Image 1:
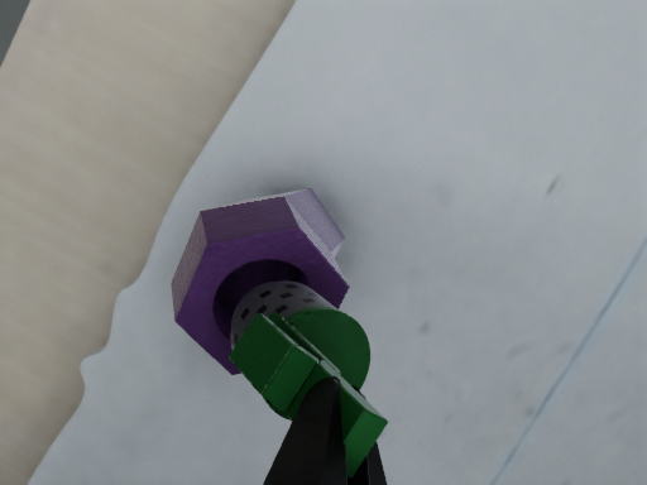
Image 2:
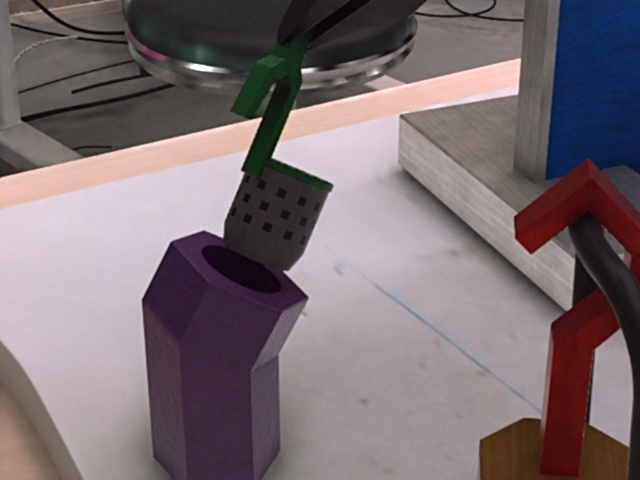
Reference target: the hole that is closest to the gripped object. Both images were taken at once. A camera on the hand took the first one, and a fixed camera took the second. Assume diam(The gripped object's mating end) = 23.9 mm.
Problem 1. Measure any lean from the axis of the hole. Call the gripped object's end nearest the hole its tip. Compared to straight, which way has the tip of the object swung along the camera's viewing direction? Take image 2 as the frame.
Toward the camera
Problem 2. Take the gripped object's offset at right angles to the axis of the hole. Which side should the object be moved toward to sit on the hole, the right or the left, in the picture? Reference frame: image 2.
left
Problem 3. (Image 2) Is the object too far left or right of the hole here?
right
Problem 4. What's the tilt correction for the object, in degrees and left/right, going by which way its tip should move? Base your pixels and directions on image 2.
5° left
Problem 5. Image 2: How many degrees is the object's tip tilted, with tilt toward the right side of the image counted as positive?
5°
